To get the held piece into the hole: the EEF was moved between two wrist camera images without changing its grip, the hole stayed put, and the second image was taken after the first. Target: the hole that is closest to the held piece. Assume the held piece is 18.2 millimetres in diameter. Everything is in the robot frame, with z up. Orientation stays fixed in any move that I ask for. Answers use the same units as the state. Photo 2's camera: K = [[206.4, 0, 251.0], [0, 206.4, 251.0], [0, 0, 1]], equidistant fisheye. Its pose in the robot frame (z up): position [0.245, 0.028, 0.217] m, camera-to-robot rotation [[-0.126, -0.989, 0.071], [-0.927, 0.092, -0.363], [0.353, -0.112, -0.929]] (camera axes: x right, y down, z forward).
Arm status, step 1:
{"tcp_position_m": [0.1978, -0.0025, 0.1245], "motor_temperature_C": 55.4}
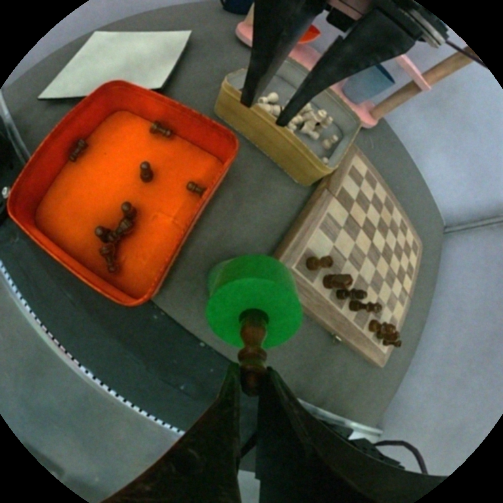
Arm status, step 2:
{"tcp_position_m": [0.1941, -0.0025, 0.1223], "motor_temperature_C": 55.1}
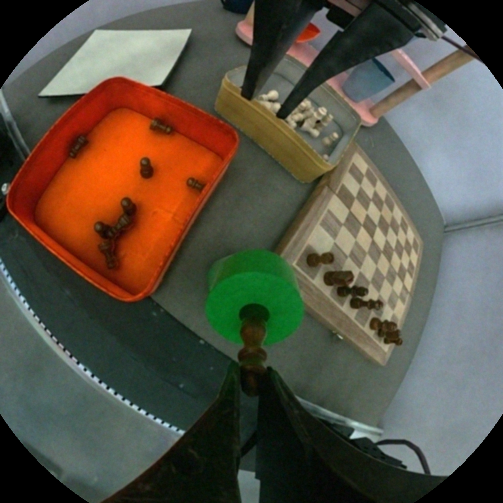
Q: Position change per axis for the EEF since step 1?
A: [-0.0037, 0.0000, -0.0022]
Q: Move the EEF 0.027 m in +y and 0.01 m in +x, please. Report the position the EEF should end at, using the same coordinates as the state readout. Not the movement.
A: [0.2041, 0.0245, 0.1223]
